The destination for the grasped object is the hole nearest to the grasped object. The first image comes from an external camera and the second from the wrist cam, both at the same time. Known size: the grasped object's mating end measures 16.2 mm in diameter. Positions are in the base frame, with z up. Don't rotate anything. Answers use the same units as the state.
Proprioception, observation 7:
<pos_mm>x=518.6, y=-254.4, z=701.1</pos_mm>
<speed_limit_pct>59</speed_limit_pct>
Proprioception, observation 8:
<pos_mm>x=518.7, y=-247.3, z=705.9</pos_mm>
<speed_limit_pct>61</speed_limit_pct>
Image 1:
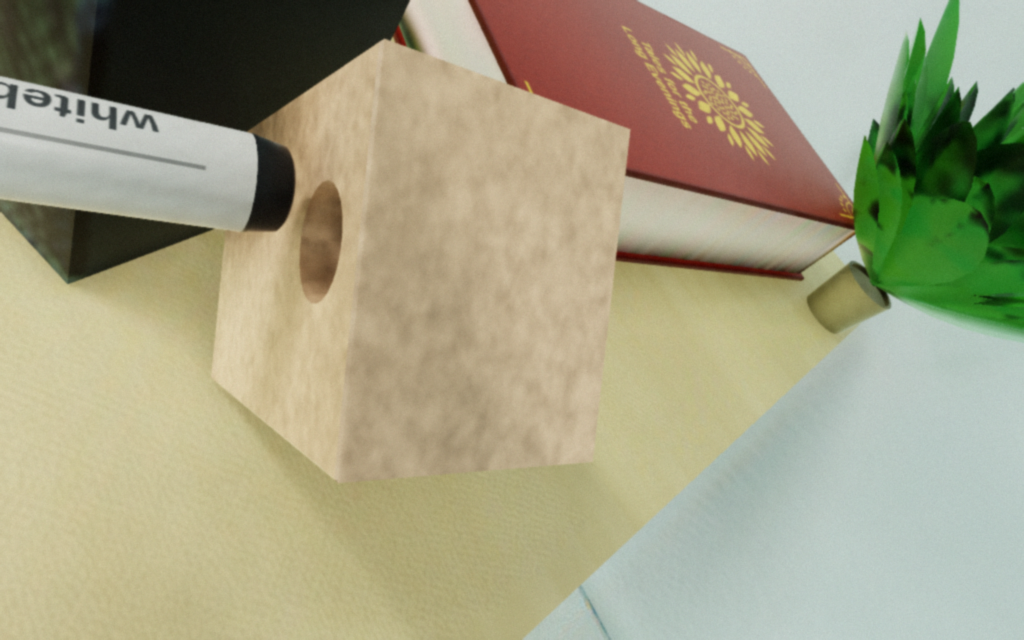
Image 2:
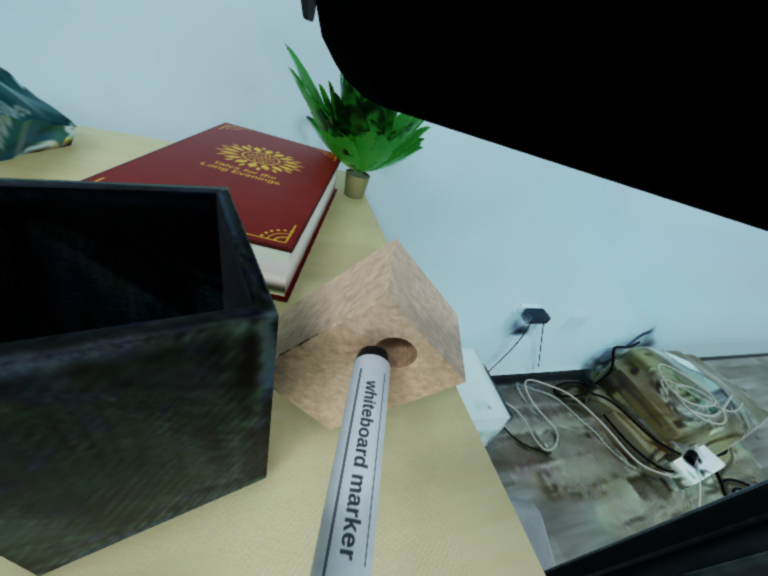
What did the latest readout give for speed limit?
61%
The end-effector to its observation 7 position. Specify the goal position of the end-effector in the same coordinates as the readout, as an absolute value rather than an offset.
x=518.6, y=-254.4, z=701.1
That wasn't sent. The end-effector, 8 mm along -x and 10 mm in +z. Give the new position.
x=510.7, y=-247.3, z=715.9
